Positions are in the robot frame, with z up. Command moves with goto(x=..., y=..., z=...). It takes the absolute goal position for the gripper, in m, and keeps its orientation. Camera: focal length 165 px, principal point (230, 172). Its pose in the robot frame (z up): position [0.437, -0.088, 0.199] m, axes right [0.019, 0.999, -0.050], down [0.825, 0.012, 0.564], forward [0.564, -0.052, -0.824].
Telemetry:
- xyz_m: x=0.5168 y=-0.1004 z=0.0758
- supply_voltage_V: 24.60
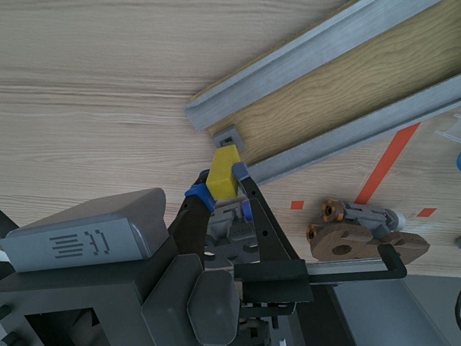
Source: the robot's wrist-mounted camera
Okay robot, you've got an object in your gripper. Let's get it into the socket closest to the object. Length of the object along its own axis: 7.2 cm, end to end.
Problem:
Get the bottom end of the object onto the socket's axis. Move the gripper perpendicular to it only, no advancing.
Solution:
goto(x=0.5184, y=-0.1030, z=0.0758)

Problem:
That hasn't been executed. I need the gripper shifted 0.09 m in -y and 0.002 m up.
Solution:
goto(x=0.5168, y=-0.1904, z=0.0778)
